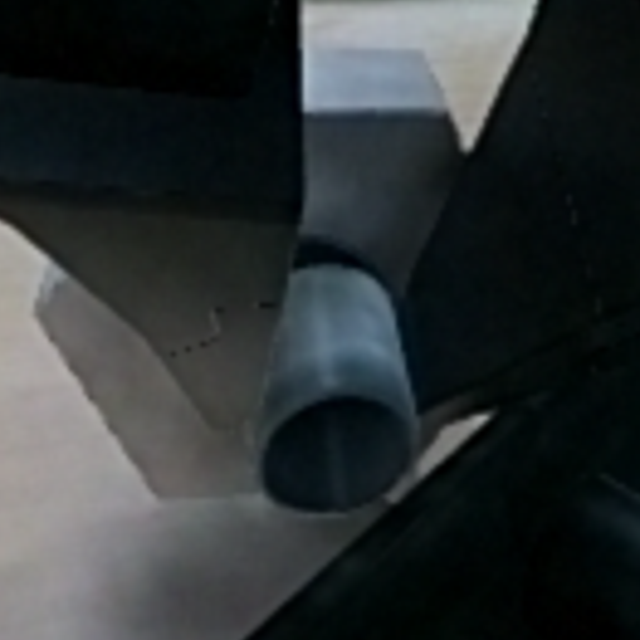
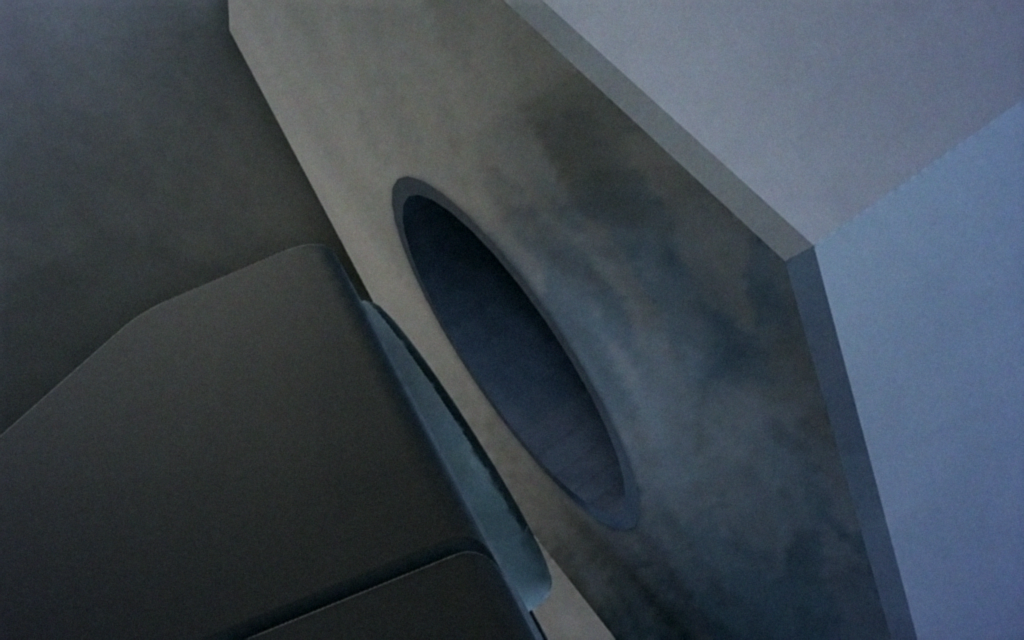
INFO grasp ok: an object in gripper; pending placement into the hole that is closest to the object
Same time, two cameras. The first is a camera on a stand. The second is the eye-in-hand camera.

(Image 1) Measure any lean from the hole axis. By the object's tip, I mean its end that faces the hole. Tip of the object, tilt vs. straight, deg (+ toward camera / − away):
5°
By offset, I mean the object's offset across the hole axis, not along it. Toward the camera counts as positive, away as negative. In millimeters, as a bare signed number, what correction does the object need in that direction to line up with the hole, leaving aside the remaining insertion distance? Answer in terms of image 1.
-1.0
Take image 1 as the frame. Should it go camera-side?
No.
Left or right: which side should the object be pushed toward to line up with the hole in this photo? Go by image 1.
left
